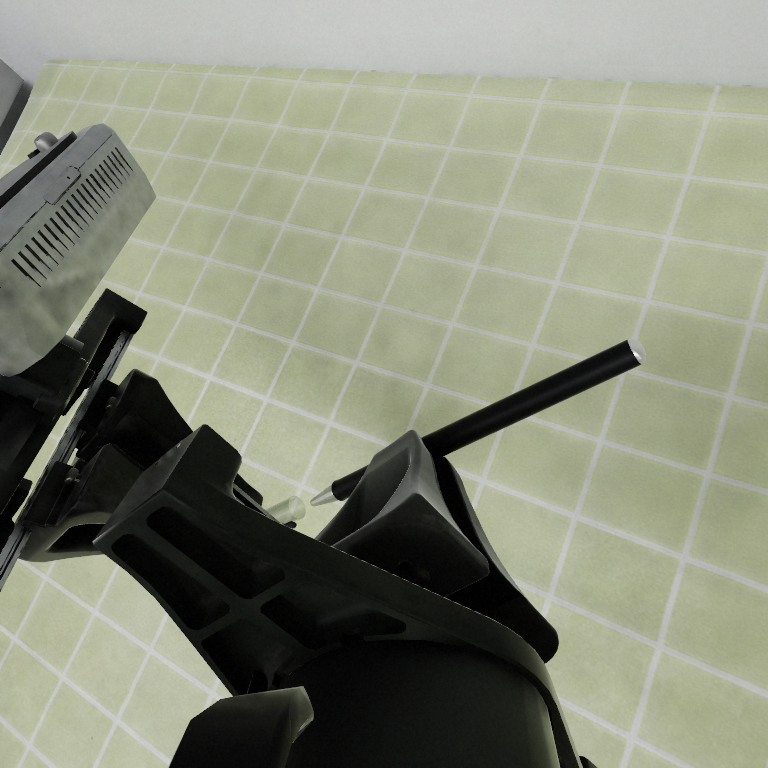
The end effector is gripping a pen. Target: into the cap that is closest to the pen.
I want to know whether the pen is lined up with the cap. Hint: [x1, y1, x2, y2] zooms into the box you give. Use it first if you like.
[260, 440, 380, 560]
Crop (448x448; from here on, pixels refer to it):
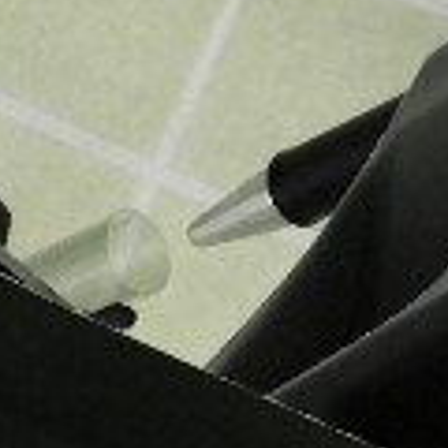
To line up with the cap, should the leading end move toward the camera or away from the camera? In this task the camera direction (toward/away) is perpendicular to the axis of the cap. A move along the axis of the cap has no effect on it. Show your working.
Leading end at (196, 235), cap at (138, 252)
Gap along the axis ≈ 1.5 mm
Pushed straight in, it lands at (186, 239)
Its miss has a component of 49.2 px away from the camera
Scale that way ≈ 6.13 px/mm
Offset = 49.2 / 6.13 = 8.0 mm
Answer: toward
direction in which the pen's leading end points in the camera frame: [-0.74, 0.43, 0.52]
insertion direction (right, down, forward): [-0.78, 0.43, 0.45]
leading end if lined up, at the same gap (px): (148, 247)
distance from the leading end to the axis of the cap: 8.1 mm
